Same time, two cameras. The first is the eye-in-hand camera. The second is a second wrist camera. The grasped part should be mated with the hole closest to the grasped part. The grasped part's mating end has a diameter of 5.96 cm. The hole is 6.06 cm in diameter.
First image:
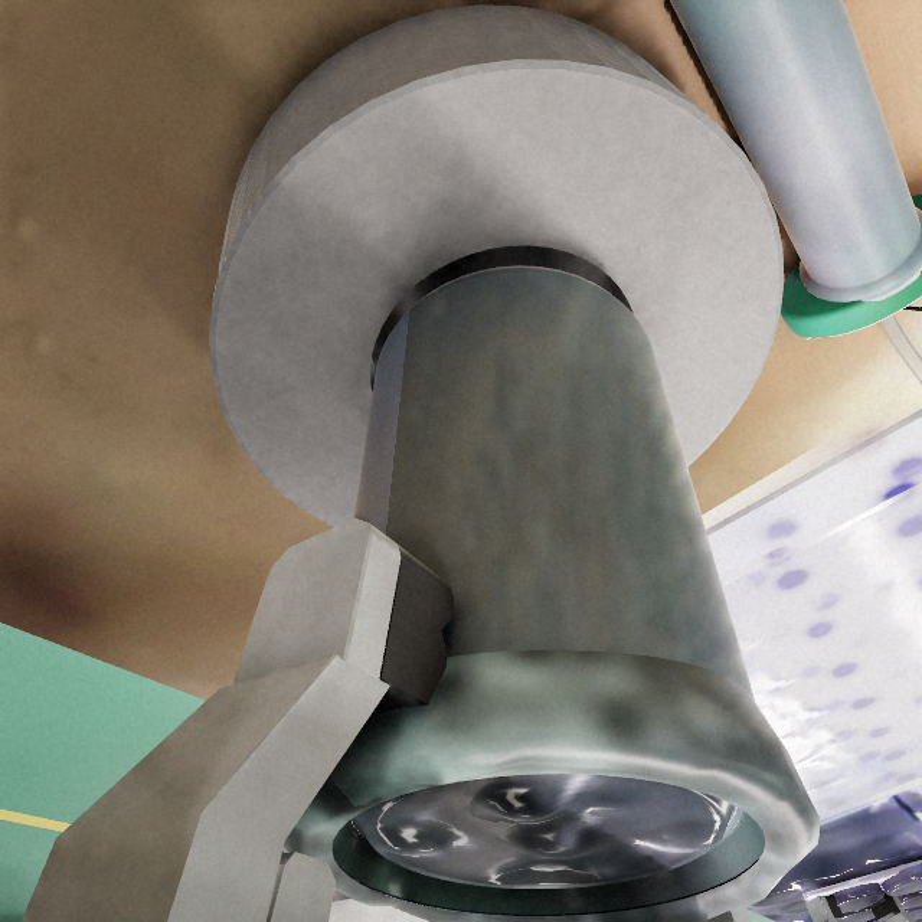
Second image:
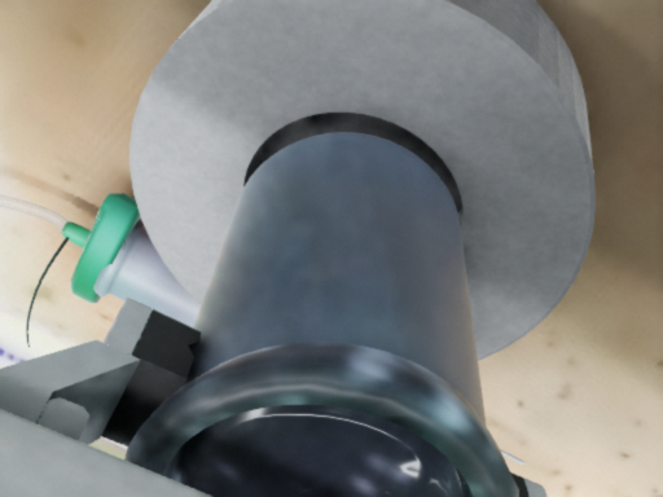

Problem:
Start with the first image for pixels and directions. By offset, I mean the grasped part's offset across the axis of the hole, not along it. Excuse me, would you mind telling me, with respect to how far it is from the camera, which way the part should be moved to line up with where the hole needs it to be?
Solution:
Farther from the camera
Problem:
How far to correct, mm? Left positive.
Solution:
1.0 mm
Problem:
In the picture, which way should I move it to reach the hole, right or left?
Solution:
left
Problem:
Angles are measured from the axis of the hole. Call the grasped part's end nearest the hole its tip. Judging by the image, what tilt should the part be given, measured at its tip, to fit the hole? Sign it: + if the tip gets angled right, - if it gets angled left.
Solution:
-9°
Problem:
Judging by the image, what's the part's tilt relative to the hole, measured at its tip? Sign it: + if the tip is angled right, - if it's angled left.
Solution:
9°
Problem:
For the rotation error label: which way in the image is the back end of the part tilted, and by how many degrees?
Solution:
Left, 9°
